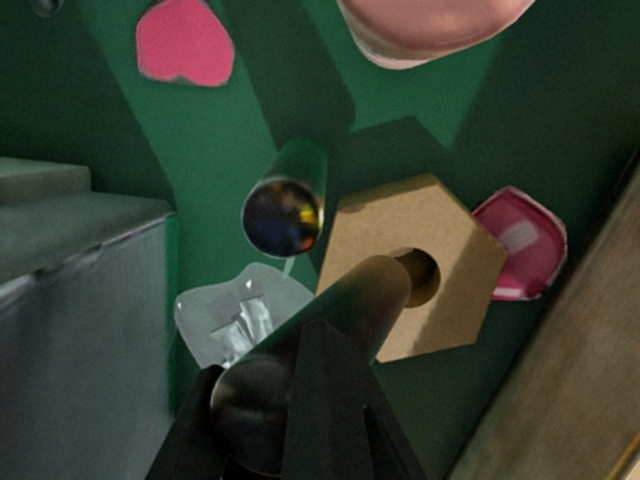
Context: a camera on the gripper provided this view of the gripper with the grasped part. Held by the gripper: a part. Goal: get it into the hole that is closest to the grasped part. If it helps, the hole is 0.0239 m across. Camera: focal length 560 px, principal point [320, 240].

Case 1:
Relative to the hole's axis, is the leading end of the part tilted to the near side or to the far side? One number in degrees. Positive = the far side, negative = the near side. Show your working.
Leading end at [381, 284]
50 mm back along its center line: [341, 330]
If it were straight, that would be at [382, 360]
The difference has a component of 29.8 px to the near side
At about 3.86 px/mm, that's 29.8 / 3.86 = 7.7 mm
Its back end leans asin(7.7 / 50) = 9° that way, so its leading end points to the far side
Answer: 9
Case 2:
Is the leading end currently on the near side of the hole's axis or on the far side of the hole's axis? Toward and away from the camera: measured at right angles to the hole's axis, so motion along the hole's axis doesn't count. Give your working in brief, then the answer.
Leading end at [381, 284], hole at [407, 278]
Gap along the axis ≈ 26.8 mm
Pushed straight in, it lands at [380, 258]
Its miss has a component of 21.6 px to the near side
Scale that way ≈ 2.58 px/mm
Offset = 21.6 / 2.58 = 8.4 mm
Answer: Near side
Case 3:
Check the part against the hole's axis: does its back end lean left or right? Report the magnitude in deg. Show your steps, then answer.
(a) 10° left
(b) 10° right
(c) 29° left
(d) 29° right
Leading end at [381, 284]
50 mm back along its center line: [341, 330]
If it were straight, that would be at [382, 360]
The difference has a component of 37.8 px left
At about 4.24 px/mm, that's 37.8 / 4.24 = 8.9 mm
Its back end leans asin(8.9 / 50) = 10° that way, so its leading end points right
Answer: a
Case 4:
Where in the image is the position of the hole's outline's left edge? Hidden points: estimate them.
[374, 280]
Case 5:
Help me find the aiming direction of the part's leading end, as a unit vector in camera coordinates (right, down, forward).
[0.29, -0.14, 0.95]
